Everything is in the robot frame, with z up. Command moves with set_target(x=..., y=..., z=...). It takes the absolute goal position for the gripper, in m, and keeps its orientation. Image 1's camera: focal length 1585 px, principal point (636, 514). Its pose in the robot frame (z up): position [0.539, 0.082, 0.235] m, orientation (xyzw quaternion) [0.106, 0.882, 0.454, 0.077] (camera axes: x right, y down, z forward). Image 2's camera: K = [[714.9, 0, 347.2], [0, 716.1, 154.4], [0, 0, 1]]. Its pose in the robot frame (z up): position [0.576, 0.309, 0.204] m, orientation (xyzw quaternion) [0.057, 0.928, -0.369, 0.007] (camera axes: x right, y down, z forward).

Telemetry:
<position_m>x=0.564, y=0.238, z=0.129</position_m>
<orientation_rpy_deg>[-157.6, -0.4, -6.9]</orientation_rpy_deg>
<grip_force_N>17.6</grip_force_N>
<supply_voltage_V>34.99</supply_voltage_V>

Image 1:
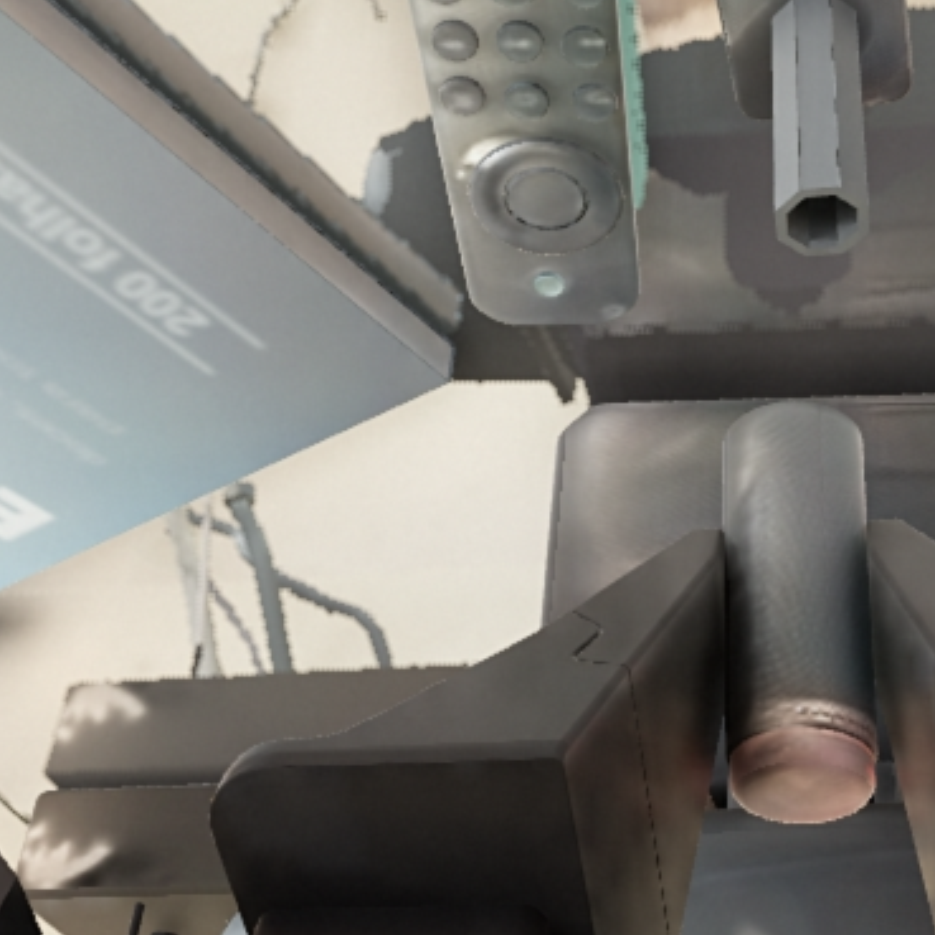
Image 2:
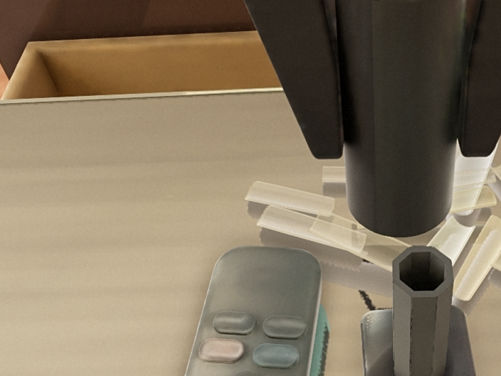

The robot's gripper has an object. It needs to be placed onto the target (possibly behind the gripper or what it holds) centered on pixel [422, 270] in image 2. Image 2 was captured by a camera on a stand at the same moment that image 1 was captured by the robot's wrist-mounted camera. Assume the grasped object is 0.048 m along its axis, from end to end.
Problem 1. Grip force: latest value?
17.6 N

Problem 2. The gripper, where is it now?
x=0.564, y=0.238, z=0.129

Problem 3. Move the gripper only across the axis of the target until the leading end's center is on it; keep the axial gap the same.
set_target(x=0.558, y=0.232, z=0.129)
